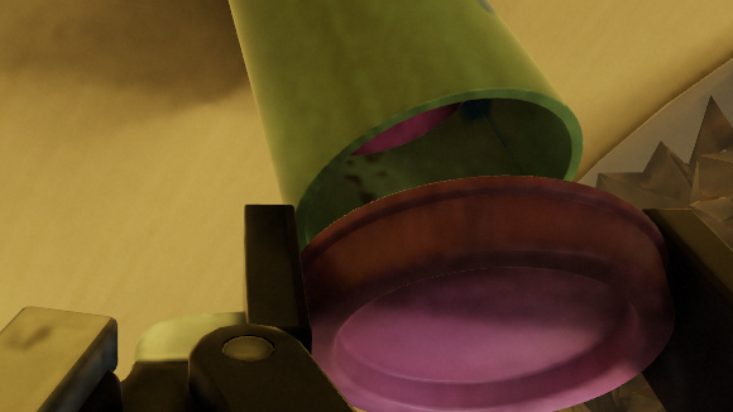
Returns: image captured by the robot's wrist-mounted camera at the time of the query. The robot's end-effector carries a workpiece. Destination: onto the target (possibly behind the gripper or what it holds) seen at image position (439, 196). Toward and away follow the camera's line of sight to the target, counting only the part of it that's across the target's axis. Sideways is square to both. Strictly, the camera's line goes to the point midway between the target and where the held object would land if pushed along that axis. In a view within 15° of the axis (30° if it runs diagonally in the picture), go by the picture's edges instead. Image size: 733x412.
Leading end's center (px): (474, 281)
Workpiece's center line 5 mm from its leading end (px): (479, 316)
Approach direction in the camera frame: [-0.26, -0.69, 0.67]
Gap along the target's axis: 18.0 mm
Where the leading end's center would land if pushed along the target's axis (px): (423, 177)
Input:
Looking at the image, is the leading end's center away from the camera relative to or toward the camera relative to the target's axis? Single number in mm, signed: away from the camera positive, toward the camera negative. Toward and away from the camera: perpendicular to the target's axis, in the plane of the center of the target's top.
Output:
-6.3
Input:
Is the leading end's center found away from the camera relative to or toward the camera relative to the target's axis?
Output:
Toward
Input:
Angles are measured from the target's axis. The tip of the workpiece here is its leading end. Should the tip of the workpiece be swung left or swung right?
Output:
It should be swung left.
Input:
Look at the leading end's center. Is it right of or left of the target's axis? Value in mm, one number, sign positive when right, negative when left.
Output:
-0.9
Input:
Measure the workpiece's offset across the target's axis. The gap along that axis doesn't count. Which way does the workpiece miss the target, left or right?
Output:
left
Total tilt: 15°
